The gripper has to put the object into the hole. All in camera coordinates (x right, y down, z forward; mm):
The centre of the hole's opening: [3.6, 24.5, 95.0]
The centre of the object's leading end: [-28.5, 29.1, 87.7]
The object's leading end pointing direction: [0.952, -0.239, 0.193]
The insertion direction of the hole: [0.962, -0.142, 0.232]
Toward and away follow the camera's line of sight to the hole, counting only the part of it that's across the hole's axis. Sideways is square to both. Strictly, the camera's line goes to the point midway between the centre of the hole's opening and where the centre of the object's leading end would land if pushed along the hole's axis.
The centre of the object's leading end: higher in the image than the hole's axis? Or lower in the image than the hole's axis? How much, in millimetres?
0 mm
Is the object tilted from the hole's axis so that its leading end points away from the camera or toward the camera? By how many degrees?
Toward, 4°
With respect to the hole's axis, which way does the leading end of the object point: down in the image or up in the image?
Up
